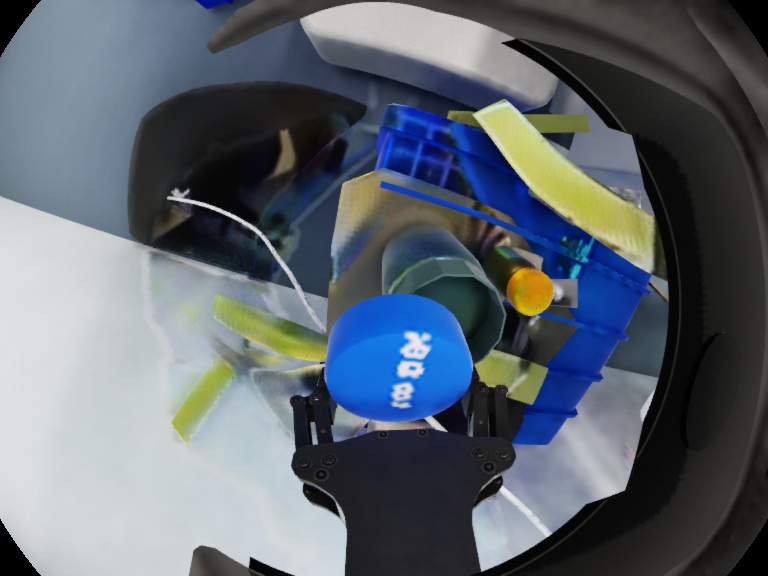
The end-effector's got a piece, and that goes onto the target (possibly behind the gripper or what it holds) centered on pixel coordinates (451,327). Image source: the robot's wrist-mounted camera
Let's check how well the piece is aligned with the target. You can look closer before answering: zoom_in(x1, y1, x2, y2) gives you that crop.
zoom_in(240, 190, 560, 510)
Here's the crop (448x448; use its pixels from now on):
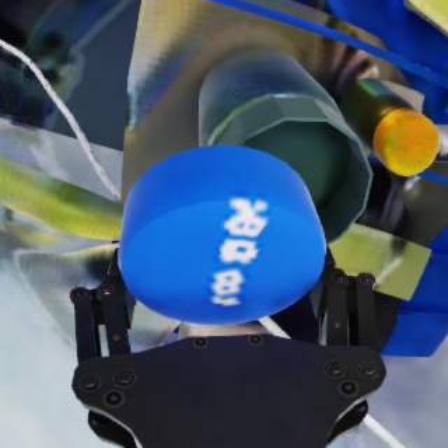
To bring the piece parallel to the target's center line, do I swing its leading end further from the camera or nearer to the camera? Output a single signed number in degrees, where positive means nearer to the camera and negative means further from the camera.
-11
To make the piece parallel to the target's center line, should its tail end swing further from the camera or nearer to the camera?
nearer
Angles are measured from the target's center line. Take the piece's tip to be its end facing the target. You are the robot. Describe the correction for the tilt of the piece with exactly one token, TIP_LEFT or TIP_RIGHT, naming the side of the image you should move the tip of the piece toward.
TIP_LEFT
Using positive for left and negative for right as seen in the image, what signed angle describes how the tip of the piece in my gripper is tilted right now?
-2°
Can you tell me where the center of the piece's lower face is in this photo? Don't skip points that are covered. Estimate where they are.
(218,220)
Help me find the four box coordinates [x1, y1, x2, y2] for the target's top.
[216, 117, 371, 255]
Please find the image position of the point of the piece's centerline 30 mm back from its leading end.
(223,281)
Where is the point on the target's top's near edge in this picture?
(281,118)
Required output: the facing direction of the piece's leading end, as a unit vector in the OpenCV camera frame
[-0.03, -0.56, 0.83]
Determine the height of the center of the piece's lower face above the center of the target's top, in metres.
0.009 m
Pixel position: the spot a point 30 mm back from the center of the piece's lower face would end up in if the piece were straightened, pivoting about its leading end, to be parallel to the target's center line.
(222,270)
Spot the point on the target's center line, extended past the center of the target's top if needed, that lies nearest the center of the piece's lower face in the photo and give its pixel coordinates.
(301,204)
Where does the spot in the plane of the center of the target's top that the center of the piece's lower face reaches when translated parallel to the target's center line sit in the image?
(217,208)
